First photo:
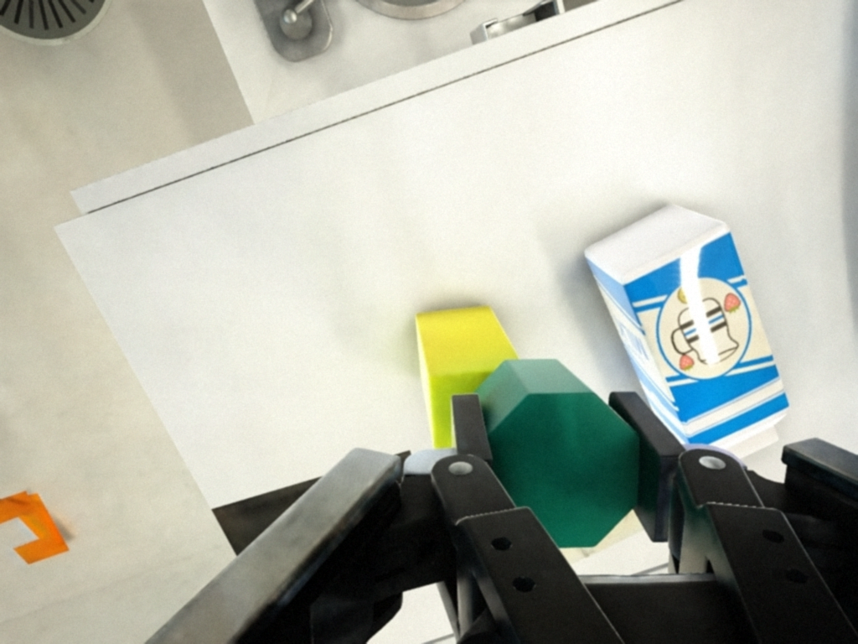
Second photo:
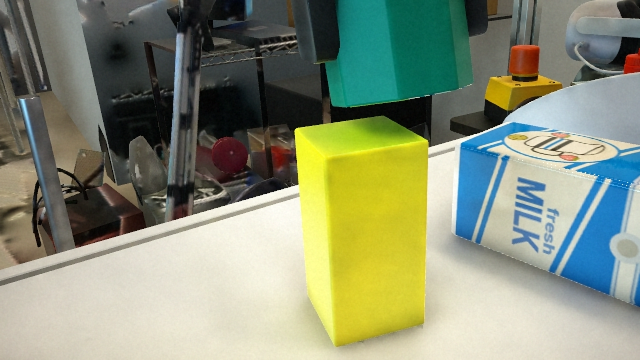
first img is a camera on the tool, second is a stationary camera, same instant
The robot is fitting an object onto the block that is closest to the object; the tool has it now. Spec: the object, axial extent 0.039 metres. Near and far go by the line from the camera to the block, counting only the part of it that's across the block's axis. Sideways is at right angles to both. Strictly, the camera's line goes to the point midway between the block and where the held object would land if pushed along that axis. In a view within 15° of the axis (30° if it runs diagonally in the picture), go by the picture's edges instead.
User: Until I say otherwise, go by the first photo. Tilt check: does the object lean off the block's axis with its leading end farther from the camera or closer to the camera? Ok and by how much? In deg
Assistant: Farther, 13°
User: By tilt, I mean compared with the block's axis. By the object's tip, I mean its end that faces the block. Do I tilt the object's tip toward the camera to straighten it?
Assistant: Yes.
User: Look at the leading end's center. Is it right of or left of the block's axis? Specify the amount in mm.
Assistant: Right, 13.7 mm
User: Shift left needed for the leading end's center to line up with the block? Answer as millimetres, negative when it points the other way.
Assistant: +13.7
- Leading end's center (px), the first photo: [531, 421]
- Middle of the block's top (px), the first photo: [479, 415]
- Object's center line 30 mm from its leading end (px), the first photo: [553, 458]
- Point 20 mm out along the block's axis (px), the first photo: [491, 450]
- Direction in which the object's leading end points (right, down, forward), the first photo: [-0.02, -0.14, 0.99]
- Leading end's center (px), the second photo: [401, 95]
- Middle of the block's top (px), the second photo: [357, 133]
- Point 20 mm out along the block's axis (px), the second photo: [355, 61]
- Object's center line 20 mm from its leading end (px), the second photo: [391, 23]
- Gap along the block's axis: 8.8 mm
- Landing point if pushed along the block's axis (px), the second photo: [401, 125]
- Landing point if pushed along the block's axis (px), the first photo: [524, 407]
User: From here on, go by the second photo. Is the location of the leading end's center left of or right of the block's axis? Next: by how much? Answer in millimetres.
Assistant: Right, 12.6 mm
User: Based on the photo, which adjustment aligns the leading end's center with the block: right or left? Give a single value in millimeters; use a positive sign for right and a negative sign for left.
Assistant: -12.6
